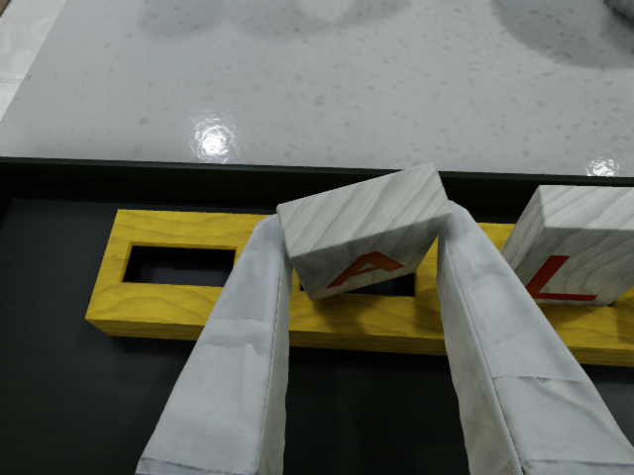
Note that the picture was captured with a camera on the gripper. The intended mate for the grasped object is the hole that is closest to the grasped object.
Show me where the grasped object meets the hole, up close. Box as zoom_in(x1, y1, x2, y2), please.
zoom_in(230, 100, 480, 350)
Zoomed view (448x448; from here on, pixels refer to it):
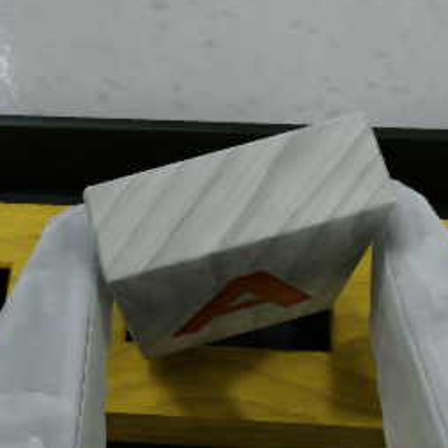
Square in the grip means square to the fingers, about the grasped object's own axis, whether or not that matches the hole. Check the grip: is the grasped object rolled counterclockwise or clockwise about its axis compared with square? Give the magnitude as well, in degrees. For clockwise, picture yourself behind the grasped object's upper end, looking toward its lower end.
Counterclockwise, 15.2°
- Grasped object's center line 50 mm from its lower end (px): [237, 211]
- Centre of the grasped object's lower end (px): [228, 301]
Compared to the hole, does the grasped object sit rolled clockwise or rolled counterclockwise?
Counterclockwise
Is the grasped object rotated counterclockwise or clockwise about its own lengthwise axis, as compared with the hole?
Counterclockwise
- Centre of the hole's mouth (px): [228, 309]
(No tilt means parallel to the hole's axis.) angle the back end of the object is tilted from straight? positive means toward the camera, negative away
+12.1°
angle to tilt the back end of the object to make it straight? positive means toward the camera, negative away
-12.1°
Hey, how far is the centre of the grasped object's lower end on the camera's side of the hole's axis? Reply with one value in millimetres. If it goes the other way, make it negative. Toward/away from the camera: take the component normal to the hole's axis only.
0
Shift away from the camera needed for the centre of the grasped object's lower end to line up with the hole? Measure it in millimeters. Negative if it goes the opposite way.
0
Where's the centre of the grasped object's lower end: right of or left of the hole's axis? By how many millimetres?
0 mm
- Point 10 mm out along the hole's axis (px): [229, 284]
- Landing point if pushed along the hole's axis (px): [228, 311]
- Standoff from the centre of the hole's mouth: 4 mm
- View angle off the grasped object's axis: 12.4°
